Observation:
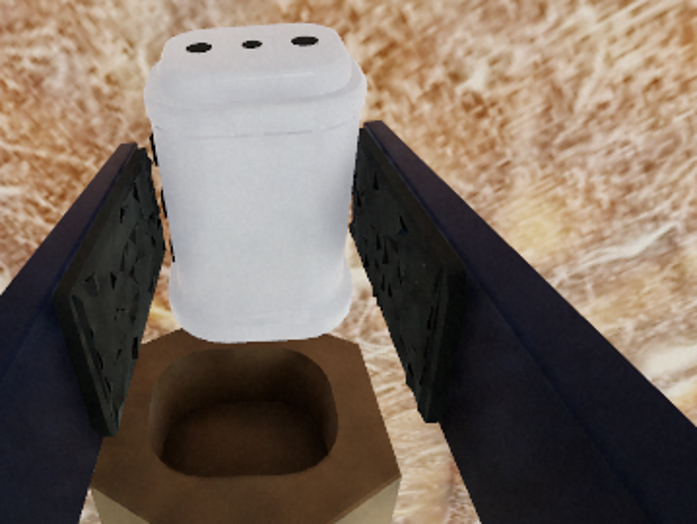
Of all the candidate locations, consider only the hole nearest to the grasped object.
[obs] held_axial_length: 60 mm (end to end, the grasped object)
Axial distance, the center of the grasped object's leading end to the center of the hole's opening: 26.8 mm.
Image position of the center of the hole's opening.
[241, 403]
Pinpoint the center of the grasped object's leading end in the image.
[259, 285]
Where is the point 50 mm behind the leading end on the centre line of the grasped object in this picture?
[253, 97]
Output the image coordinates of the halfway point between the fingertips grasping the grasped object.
[253, 192]
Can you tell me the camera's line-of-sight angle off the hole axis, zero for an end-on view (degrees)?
39°
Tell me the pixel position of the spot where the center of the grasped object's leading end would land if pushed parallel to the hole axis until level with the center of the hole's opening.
[260, 362]
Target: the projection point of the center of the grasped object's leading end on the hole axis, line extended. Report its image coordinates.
[238, 323]
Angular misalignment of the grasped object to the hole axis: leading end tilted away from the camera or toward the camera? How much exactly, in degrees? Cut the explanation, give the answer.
away, 9°
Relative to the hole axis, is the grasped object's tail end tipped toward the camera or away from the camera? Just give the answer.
toward
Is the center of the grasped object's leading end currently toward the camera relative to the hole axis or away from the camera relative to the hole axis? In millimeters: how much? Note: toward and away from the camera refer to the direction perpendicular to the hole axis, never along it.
away, 13.6 mm
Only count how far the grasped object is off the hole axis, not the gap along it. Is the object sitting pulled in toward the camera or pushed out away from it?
Pushed out away from the camera, 13.6 mm.
